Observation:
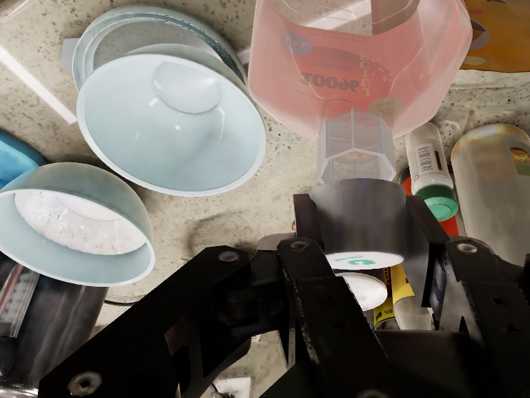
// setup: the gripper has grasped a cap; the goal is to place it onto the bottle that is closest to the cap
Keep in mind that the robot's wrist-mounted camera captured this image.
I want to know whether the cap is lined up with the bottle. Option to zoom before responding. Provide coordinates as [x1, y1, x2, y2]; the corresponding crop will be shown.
[270, 90, 450, 270]
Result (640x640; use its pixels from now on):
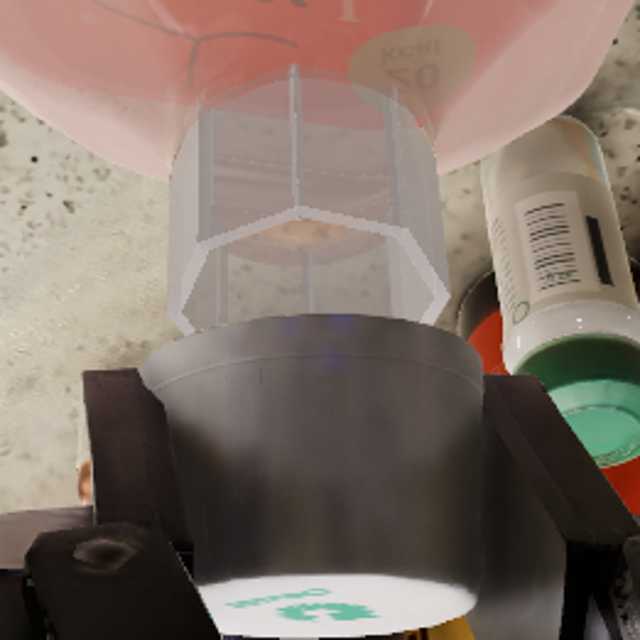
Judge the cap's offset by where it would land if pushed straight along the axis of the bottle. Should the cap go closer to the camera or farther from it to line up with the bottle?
Closer
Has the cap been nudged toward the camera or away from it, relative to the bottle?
Away from it
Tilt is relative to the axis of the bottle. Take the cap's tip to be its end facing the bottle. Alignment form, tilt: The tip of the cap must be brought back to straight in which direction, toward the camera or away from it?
The tip must be brought back 20.7° away from the camera.
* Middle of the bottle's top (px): (305, 304)
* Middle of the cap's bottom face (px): (306, 372)
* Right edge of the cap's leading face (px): (481, 364)
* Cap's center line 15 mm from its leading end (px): (312, 522)
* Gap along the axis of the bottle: 6.6 mm
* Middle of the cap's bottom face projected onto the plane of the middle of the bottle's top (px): (304, 321)
